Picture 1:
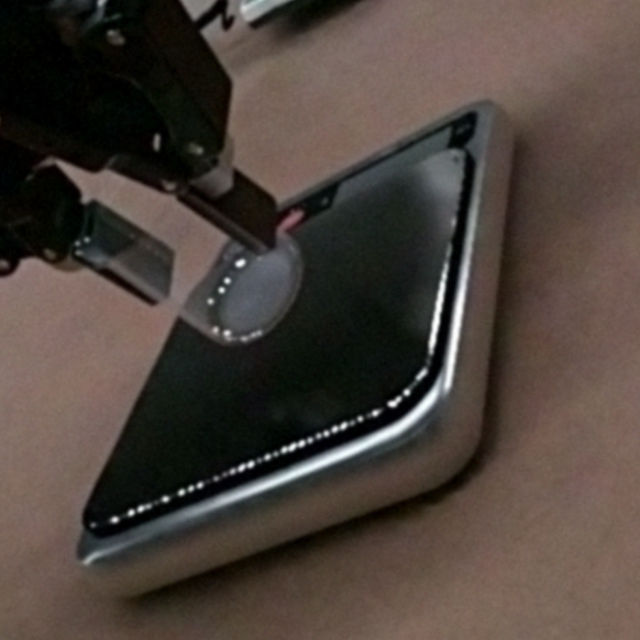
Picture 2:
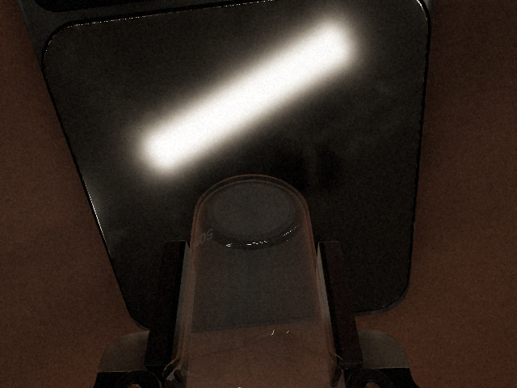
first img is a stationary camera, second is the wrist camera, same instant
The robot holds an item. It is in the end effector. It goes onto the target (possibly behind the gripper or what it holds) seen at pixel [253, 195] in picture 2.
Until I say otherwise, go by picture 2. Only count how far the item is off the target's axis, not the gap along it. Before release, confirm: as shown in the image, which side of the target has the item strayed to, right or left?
Left
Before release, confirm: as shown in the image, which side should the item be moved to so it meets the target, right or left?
Right
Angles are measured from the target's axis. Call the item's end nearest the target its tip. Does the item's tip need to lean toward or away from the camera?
It needs to lean away from the camera.
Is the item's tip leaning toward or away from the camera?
It's leaning toward the camera.
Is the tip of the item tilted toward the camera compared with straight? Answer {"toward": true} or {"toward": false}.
{"toward": true}
